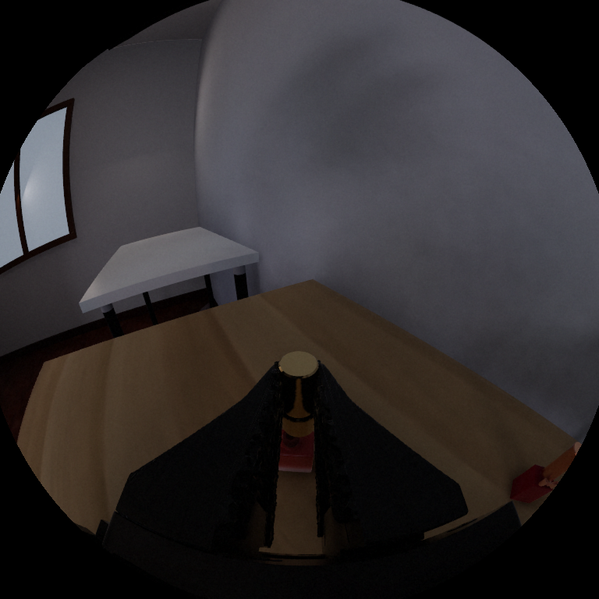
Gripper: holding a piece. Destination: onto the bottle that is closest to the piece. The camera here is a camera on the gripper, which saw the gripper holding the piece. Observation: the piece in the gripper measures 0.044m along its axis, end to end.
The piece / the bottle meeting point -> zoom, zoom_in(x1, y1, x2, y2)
zoom_in(220, 350, 360, 490)
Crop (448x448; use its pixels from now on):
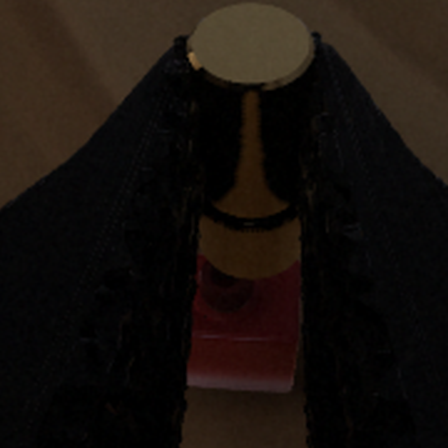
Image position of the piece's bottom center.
(252,233)
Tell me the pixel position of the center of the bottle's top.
(225,273)
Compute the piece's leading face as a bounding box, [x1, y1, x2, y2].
[198, 191, 306, 279]
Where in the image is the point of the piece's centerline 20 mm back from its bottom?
(251,161)
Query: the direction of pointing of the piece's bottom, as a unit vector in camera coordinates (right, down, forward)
[0.00, 0.89, 0.45]
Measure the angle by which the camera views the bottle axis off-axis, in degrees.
27
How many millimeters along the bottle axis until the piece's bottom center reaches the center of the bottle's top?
32.6 mm
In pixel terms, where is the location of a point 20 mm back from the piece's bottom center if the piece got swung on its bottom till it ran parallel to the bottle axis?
(251,163)
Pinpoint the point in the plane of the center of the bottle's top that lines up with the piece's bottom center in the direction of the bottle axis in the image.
(253,311)
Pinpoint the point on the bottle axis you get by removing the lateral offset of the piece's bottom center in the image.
(218,189)
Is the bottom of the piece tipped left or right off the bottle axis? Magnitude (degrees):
0°
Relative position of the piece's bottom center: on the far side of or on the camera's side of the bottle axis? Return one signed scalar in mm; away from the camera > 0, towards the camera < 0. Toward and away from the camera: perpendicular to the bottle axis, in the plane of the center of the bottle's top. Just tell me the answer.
-9.2
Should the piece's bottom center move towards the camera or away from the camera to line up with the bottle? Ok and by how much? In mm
9.2 mm away
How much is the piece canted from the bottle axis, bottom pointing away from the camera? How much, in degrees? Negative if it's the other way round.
-1
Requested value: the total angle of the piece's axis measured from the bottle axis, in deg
1
